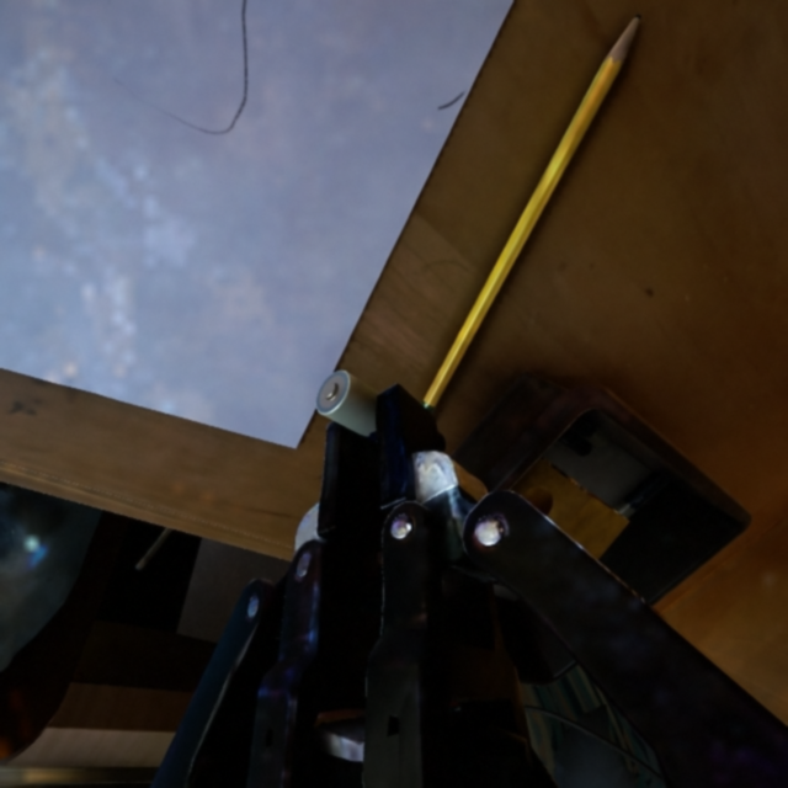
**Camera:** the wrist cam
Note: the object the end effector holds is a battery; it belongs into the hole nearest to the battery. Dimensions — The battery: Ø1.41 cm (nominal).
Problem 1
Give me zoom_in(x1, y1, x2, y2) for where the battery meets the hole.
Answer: zoom_in(240, 260, 610, 630)
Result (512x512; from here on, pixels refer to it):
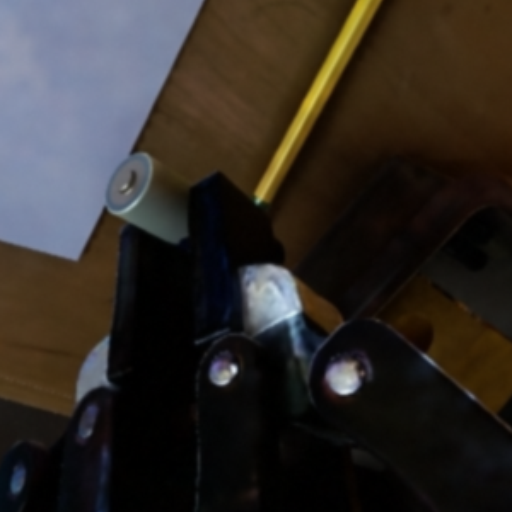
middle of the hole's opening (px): (411,335)
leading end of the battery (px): (263,260)
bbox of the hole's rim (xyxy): [389, 312, 433, 360]
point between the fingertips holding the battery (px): (196,220)
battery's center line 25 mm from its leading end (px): (203,226)
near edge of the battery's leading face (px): (281,271)
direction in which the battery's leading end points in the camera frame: [0.63, 0.43, 0.65]
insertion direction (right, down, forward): [0.77, 0.47, 0.44]
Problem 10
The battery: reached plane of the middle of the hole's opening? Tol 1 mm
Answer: no
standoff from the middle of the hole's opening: 57 mm
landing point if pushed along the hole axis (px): (392,332)
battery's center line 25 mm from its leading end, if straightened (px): (189,220)
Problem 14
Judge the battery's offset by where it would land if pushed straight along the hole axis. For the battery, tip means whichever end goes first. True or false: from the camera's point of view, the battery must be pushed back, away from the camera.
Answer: False
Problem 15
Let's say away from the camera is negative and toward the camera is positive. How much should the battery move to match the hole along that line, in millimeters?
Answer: +6 mm
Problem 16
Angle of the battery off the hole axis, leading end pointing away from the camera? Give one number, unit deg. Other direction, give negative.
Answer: 14
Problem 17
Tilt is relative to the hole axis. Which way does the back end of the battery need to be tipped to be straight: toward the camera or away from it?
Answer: The back end needs to be tipped away from the camera.
